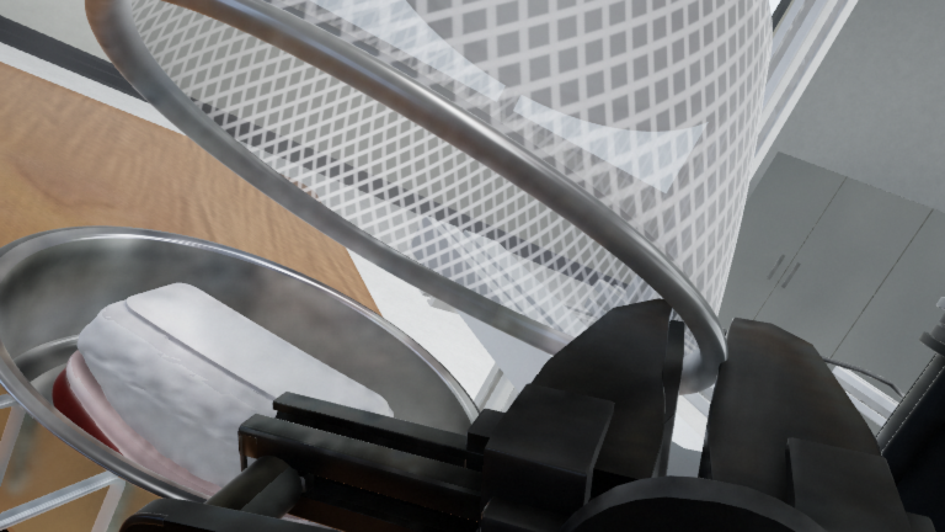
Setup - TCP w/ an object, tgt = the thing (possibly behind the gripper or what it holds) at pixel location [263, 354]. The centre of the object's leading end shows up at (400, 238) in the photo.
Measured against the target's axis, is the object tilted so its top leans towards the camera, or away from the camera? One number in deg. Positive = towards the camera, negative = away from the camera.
-23
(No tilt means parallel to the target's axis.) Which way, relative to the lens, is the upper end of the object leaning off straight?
Away from the lens
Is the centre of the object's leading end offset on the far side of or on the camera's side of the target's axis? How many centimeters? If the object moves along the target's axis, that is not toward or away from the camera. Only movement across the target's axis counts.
0.45 cm to the camera's side
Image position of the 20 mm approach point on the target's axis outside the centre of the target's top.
(308, 260)
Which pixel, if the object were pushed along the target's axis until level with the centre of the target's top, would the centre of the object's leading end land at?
(321, 393)
